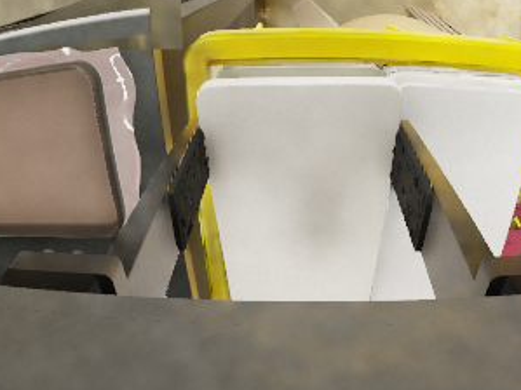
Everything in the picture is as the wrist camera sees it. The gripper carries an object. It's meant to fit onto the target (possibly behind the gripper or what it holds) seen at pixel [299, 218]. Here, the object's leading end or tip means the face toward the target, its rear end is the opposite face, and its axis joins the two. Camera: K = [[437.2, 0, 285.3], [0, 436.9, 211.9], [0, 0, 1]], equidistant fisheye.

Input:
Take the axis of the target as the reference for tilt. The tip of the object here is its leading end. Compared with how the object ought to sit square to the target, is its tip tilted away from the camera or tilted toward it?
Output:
Toward it
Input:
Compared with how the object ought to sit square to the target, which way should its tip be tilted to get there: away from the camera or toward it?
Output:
Away from the camera
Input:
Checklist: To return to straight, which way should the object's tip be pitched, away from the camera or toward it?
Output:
The tip should be pitched 11° away from the camera.
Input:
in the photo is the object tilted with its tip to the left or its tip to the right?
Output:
right
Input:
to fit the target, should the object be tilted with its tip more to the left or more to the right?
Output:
left
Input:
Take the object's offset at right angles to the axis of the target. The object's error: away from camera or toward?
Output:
Toward the camera.
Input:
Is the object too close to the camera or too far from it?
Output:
Too close
